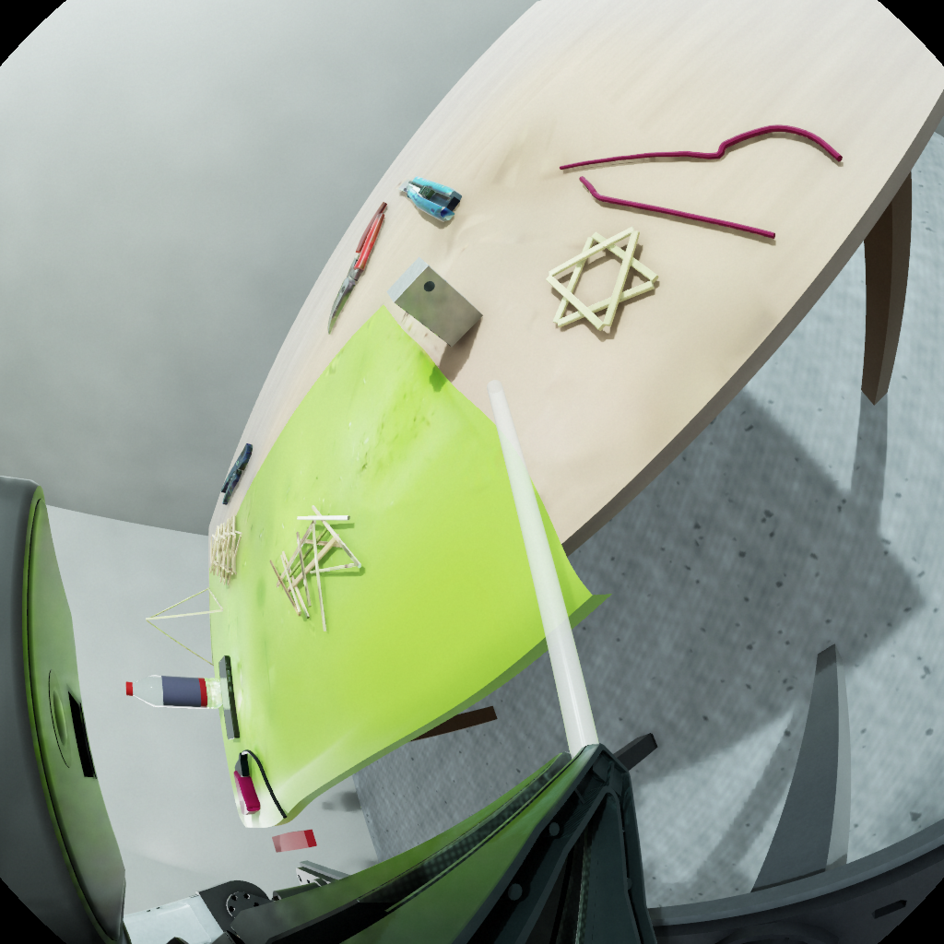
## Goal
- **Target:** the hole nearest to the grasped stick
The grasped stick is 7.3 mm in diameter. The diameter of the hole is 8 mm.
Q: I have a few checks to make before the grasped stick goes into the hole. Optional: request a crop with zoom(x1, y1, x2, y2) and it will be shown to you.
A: zoom(340, 250, 550, 460)
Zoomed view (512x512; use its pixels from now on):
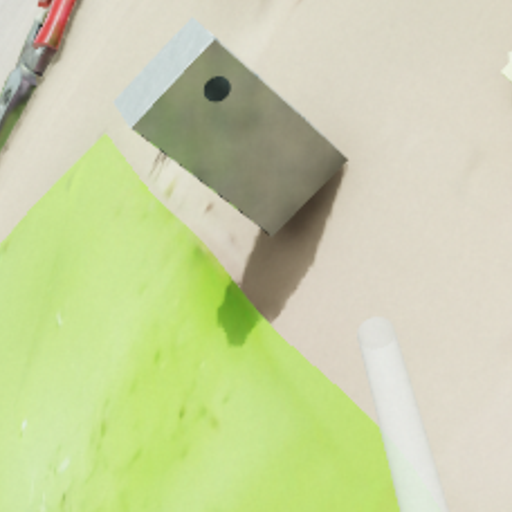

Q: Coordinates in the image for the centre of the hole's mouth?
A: (217, 89)

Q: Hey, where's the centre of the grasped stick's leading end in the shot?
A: (376, 333)

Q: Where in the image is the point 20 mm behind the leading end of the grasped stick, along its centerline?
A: (393, 395)

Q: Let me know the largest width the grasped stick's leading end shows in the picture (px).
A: 39

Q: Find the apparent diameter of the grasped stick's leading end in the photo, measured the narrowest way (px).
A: 32

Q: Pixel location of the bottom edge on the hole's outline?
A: (217, 101)

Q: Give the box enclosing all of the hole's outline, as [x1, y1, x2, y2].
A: [203, 76, 230, 101]

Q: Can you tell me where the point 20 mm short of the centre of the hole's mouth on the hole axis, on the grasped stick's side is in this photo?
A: (240, 114)

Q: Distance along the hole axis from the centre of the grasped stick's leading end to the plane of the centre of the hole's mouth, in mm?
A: 124.7 mm

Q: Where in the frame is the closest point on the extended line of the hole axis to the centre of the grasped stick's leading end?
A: (418, 323)

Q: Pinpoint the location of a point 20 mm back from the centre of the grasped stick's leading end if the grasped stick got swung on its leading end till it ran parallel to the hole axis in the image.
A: (423, 396)

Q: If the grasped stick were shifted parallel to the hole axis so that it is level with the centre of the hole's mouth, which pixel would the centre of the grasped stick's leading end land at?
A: (186, 94)

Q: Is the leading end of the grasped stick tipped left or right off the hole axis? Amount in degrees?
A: 16 degrees right

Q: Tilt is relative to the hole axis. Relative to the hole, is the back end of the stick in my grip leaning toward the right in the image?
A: No

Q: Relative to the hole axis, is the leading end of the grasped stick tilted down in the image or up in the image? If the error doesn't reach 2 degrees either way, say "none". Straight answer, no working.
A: Down

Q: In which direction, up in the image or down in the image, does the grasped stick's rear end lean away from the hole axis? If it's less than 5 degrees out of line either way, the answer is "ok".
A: ok
